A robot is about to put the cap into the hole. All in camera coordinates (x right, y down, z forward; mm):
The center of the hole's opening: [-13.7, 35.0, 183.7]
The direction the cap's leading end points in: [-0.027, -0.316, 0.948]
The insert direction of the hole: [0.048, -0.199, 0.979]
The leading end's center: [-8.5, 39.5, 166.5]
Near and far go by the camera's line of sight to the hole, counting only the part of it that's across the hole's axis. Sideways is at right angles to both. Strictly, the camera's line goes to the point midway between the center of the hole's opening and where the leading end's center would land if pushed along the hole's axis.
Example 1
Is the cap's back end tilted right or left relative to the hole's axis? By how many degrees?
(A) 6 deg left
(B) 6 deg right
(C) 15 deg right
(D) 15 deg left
B
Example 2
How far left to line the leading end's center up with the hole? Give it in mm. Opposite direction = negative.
+6.1
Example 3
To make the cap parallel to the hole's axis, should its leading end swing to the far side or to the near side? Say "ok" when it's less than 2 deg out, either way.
far side
